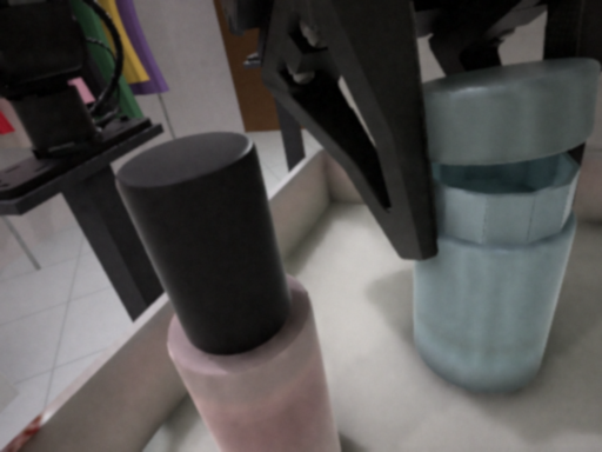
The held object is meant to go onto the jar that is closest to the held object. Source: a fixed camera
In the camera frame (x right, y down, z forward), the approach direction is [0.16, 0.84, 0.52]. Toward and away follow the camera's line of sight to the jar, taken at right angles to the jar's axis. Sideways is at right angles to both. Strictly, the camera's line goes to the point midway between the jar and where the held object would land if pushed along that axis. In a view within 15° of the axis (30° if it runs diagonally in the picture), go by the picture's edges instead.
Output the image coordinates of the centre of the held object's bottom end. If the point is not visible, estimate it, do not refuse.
(490, 140)
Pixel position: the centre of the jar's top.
(494, 163)
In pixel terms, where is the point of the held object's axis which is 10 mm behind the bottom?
(490, 100)
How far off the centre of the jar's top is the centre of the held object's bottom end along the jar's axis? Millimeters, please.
4.8 mm
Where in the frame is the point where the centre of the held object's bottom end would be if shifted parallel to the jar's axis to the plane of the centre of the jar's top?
(489, 158)
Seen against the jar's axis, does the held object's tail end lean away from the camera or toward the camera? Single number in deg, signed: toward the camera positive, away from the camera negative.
-6
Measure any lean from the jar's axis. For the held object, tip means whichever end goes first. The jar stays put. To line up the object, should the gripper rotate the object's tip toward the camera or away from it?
Rotate the tip 6° away from the camera.
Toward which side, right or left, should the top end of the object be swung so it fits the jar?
right
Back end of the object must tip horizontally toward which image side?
Right
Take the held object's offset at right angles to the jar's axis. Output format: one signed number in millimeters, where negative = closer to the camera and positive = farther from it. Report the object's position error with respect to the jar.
3.4
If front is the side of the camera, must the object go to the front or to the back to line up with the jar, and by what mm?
To the front, 3.4 mm.
